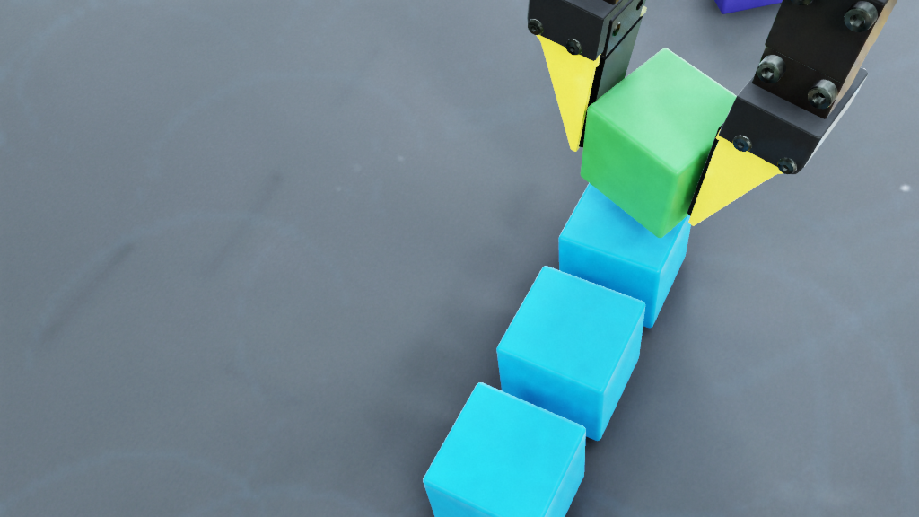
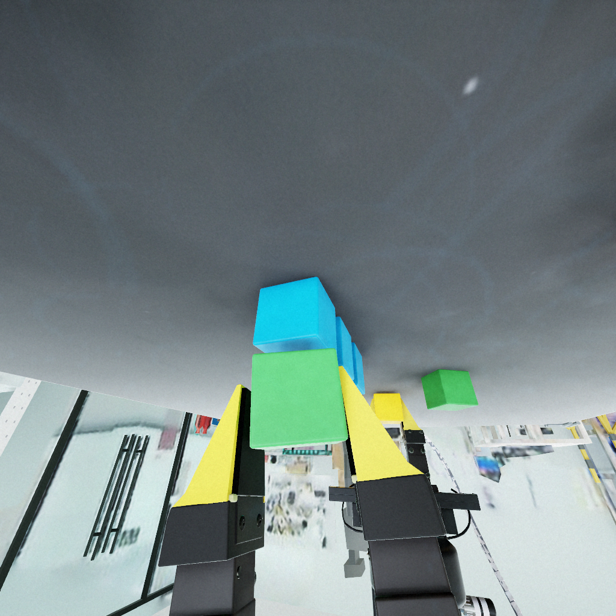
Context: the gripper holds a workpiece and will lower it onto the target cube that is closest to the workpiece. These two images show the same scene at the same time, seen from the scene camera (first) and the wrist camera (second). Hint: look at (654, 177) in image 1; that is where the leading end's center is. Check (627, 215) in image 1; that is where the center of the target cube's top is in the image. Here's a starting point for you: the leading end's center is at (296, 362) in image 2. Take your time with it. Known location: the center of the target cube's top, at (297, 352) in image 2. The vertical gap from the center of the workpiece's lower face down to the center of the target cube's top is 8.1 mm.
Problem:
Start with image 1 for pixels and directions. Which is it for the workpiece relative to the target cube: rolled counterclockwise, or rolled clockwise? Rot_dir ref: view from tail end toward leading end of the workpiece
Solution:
clockwise

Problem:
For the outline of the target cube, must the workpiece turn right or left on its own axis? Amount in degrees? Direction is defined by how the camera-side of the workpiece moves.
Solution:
right, 20 deg

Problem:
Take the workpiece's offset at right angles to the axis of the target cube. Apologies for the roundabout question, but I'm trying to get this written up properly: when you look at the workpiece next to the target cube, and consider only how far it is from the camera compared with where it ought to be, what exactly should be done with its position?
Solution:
Move it closer to the camera

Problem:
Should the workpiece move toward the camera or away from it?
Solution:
toward

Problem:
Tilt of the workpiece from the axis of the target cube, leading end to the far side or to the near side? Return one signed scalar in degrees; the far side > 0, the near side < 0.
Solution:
4

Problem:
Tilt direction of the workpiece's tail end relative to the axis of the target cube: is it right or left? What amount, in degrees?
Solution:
right, 4 deg

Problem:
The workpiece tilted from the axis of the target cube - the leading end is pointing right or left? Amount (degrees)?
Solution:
left, 4 deg

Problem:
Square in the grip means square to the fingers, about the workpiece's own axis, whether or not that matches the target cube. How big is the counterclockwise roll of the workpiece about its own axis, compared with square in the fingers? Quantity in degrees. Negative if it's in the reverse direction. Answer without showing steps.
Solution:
-12

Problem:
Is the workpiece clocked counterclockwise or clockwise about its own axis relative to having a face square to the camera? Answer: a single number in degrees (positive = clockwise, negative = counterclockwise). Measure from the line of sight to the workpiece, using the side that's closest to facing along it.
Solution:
31

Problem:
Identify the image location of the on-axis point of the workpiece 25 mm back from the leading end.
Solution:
(668, 119)

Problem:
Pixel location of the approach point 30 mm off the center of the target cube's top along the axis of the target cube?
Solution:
(633, 142)

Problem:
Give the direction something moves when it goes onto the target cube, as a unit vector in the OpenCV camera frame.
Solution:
[0.10, 0.58, 0.81]

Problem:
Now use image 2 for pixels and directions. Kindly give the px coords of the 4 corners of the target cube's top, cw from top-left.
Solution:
(251, 344), (318, 335), (338, 360), (281, 366)

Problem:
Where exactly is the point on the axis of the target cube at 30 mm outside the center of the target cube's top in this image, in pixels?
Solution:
(294, 424)

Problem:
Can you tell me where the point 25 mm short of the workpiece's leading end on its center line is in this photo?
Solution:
(299, 430)

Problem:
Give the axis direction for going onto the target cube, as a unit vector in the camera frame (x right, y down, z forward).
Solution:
[0.02, -0.86, 0.51]

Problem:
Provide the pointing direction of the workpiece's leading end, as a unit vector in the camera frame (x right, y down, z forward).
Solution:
[-0.08, -0.87, 0.49]

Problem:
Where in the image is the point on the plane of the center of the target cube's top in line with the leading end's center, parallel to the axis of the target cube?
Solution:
(296, 344)

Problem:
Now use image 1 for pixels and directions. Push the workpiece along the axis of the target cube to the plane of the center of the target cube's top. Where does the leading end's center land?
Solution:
(652, 195)

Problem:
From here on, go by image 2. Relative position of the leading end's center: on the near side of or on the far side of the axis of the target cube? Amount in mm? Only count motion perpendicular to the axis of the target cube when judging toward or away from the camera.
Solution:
near side, 10.3 mm

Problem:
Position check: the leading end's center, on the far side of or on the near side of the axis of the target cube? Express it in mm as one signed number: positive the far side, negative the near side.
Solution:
-10.3
